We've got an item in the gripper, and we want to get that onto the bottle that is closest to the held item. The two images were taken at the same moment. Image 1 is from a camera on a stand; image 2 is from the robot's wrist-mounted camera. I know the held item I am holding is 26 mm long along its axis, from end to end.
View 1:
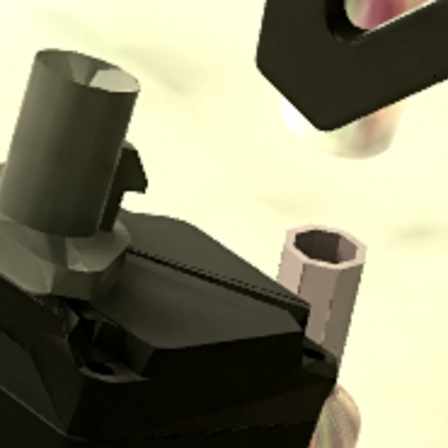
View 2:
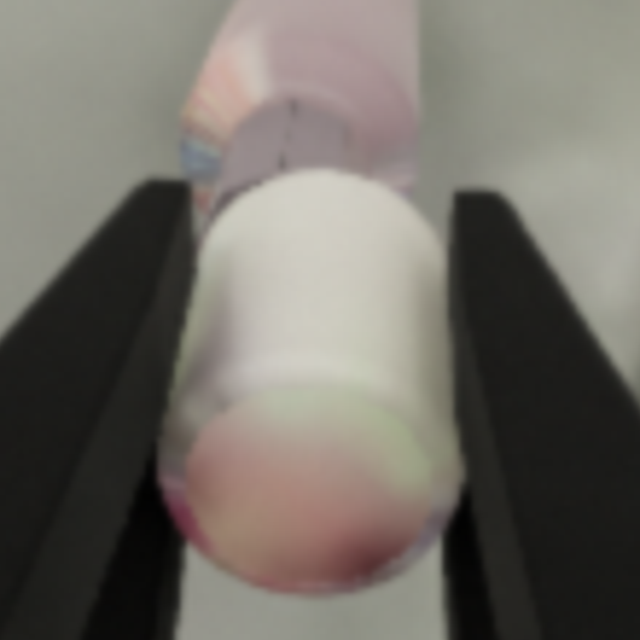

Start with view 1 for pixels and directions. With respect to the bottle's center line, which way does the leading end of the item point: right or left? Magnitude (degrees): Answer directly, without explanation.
7 degrees left
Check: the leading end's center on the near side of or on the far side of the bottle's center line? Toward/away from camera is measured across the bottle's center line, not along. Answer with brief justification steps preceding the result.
View 1: leading end at (335, 129), bottle at (325, 246)
View 2: leading end at (323, 274), bottle at (278, 253)
Let g be the gap along the axis, d the offset away from view 1's camera, and s the offset to the right in view 1
s ≈ -2.3 mm
In view 1 it looks 16.3 mm out along the axis: 0.88 g + 0.48 d = 16.3
In view 2 it looks 3.2 mm across the axis (right is positive): 0.85 d + 0.53 s = 3.2
Solving: g = 15.7 mm, d = 5.2 mm
So: far side
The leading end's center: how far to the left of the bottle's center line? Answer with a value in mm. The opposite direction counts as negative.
+2.3
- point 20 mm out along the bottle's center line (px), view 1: (353, 122)
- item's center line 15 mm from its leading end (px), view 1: (368, 38)
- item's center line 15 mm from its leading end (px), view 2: (315, 388)
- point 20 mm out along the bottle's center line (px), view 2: (258, 351)
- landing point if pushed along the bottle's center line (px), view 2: (332, 204)
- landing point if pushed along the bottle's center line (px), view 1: (313, 226)
